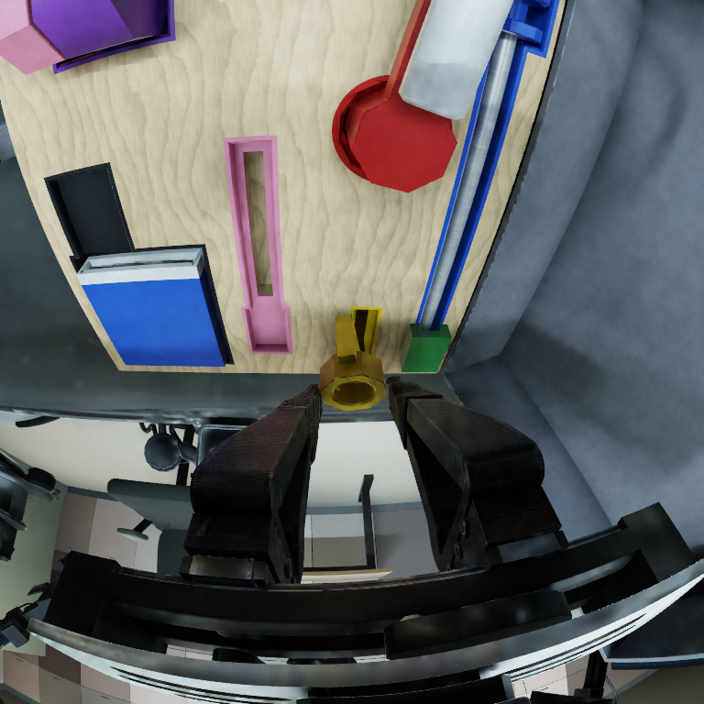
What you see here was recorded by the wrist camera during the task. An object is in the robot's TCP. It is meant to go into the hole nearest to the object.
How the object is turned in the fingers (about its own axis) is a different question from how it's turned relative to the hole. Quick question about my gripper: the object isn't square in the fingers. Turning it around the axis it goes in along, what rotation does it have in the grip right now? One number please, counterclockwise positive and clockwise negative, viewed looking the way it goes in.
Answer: 8°

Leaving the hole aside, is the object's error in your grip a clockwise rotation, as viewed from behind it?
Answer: No

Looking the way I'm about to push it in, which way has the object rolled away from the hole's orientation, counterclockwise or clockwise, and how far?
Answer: Counterclockwise, 14°.

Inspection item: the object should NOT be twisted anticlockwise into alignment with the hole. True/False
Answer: True

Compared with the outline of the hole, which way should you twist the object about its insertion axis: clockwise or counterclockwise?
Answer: Twist it clockwise.

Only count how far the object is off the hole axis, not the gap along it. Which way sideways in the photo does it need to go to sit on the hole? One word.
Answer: right

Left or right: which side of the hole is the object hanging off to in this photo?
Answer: left

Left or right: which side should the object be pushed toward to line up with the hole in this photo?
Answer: right
